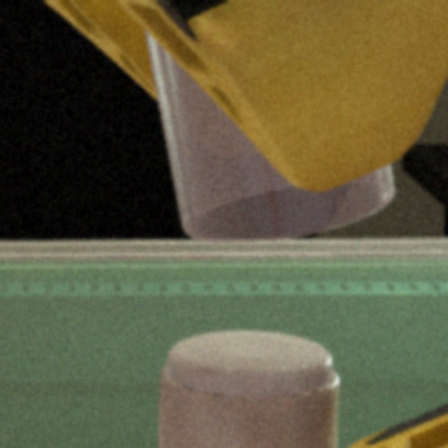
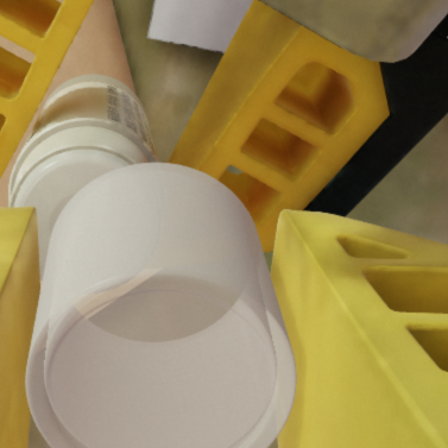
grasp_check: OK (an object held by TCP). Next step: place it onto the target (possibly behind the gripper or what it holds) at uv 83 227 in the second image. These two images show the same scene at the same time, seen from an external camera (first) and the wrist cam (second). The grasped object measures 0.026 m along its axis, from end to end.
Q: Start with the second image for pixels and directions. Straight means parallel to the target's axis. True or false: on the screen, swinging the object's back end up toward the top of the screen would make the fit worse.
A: False

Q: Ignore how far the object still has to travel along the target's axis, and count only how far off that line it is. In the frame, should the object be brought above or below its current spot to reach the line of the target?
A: Below

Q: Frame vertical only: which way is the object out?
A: Toward the top

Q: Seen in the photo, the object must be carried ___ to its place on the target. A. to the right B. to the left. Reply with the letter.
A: B
